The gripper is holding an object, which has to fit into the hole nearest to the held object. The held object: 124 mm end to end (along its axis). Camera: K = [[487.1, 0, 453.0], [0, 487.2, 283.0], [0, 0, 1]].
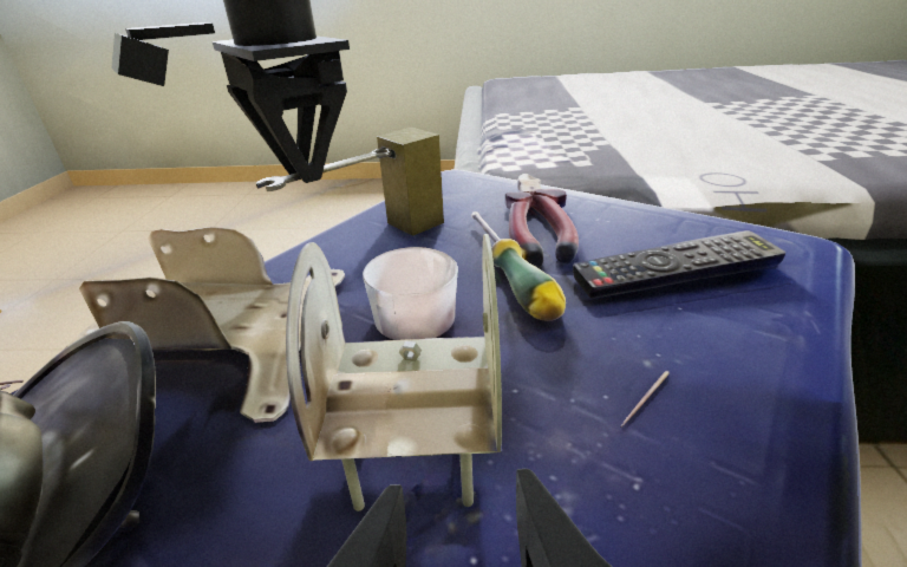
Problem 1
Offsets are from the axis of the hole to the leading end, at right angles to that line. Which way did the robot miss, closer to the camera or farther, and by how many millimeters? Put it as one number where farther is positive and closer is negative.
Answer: -4 mm
